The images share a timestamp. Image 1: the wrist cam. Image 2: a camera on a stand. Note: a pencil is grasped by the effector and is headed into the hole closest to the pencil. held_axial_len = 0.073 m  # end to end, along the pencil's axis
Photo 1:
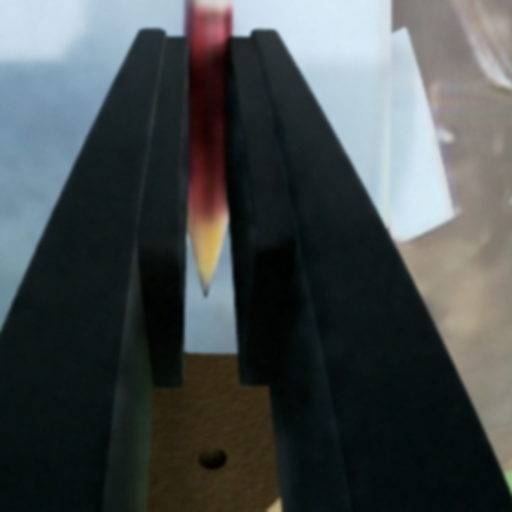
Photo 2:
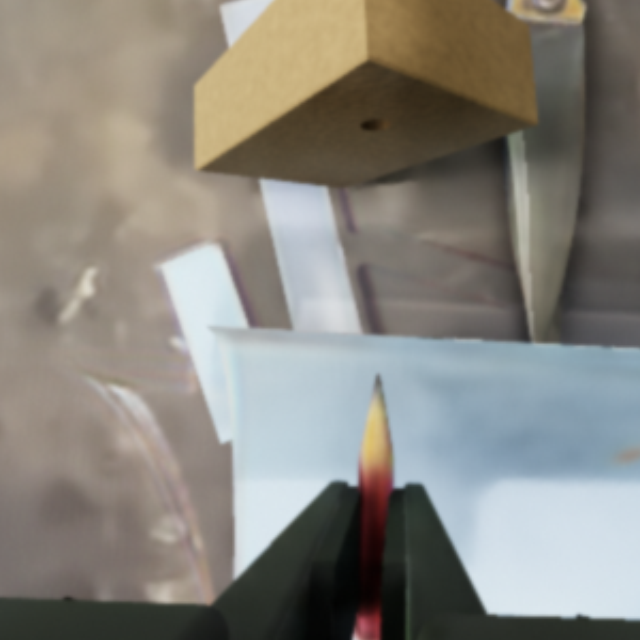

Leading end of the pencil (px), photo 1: (205, 297)
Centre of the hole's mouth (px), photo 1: (212, 458)
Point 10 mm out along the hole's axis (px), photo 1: (209, 435)
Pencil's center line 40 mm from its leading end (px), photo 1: (208, 72)
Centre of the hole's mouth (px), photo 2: (375, 125)
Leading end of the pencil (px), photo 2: (378, 373)
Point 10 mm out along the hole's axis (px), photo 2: (377, 169)
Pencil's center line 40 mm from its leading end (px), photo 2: (373, 579)
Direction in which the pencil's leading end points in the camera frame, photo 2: [0.02, -1.00, 0.09]
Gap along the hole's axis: 54 mm
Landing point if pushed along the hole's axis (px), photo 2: (365, 122)
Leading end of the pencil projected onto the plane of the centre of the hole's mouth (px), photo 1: (222, 464)

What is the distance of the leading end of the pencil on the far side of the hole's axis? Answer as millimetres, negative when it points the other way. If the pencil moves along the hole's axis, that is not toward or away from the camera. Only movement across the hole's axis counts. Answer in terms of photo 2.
-2

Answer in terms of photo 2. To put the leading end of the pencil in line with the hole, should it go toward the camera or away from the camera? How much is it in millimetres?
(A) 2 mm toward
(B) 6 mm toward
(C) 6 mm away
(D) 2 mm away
D

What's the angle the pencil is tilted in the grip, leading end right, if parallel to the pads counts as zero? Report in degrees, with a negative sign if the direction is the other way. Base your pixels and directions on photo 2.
+0.1

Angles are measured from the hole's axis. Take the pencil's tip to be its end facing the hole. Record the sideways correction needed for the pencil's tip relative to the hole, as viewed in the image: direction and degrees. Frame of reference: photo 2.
Left, 4.6°
